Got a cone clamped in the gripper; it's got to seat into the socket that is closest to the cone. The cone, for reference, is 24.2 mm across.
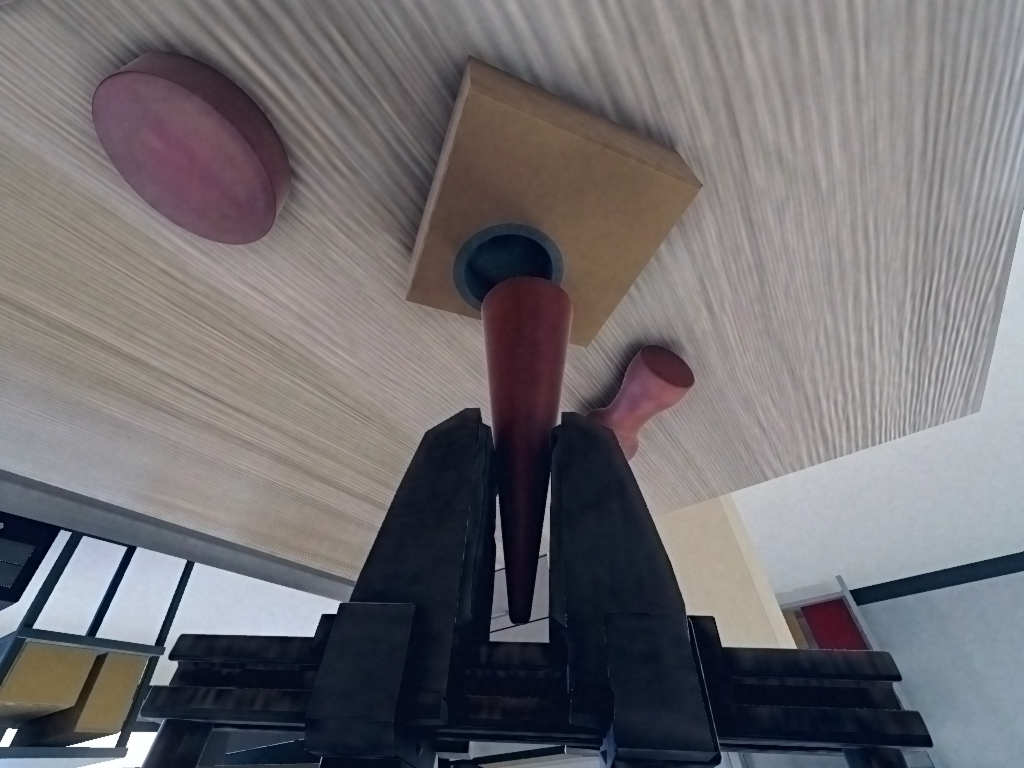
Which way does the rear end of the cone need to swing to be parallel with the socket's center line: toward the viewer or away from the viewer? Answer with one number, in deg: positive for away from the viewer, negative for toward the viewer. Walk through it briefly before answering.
If it were straight, the cone would be seen about 40° from end-on
It's seen about 43° from end-on
Its rear end leans 43 - 40 = 3° away from the viewer, so its leading end points toward the viewer
=> -3
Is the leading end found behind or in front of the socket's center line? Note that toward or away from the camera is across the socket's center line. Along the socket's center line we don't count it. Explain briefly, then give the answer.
Leading end at [526, 311], socket at [508, 274]
Gap along the axis ≈ 16.2 mm
Pushed straight in, it lands at [521, 275]
Its miss has a component of 3.1 px away from the viewer
Scale that way ≈ 2.9 px/mm
Offset = 3.1 / 2.9 = 1.1 mm
=> behind
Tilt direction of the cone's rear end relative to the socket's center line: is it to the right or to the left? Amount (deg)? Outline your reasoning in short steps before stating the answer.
Leading end at [526, 311]
50 mm back along its center line: [524, 486]
If it were straight, that would be at [552, 478]
The difference has a component of 28.2 px to the left
At about 5.08 px/mm, that's 28.2 / 5.08 = 5.6 mm
Its rear end leans asin(5.6 / 50) = 6° that way, so its leading end points to the right
=> 6° left
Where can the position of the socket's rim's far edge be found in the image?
[513, 308]
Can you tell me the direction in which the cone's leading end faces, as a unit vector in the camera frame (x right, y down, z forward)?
[0.03, -0.79, 0.61]
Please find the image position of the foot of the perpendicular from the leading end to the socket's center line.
[513, 310]
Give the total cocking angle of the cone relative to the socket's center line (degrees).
7
